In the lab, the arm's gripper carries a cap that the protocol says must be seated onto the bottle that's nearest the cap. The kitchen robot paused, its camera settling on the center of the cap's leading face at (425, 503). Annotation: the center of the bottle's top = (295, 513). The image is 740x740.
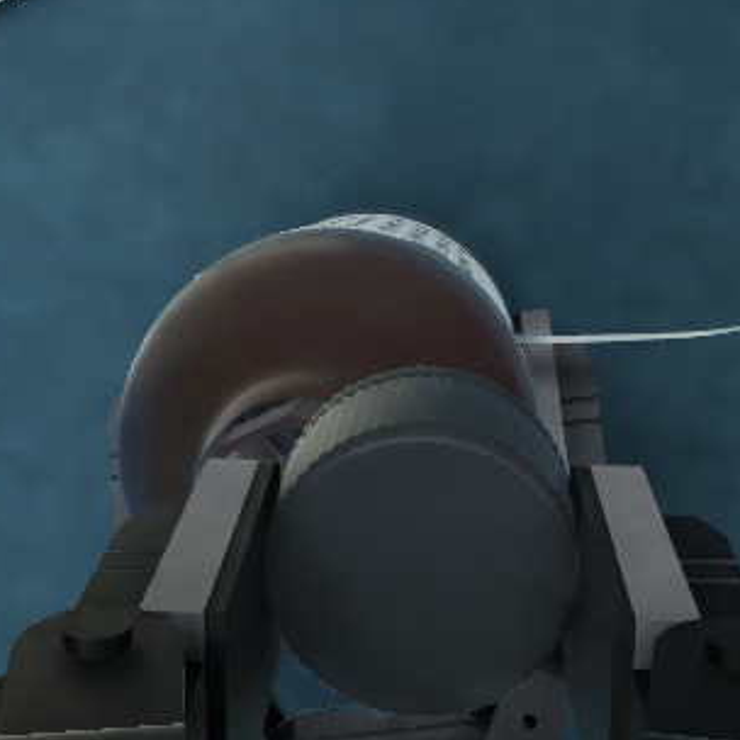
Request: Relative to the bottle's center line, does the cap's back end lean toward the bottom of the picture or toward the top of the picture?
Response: Down
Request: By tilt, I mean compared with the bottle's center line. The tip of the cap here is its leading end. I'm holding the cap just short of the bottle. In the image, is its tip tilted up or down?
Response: Up
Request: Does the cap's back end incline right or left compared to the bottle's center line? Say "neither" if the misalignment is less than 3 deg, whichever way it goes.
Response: neither
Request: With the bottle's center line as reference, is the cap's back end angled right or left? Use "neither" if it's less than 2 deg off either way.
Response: neither
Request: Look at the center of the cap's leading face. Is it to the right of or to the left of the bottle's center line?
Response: Right
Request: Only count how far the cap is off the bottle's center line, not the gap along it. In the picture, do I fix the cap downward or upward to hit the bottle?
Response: Fix it downward in the picture.
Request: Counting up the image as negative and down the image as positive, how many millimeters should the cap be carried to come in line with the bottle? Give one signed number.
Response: +7.2 mm
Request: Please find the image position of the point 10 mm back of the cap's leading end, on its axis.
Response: (423, 541)
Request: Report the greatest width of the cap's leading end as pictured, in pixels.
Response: 289
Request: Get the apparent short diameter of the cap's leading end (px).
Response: 270
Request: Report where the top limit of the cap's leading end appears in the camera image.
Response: (425, 364)
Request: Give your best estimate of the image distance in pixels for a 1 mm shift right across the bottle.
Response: 8.2
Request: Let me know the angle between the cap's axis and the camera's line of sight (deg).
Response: 21.2
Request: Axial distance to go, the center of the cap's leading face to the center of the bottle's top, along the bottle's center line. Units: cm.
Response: Unclear from nearly end-on: probably 1.20 to 3.30 cm. A look from the side would help.
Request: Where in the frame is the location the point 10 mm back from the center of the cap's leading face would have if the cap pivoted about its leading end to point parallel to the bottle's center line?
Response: (424, 524)
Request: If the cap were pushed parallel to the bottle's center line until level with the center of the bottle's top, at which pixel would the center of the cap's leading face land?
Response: (429, 455)
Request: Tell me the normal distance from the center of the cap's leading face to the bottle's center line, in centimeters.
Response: 1.79
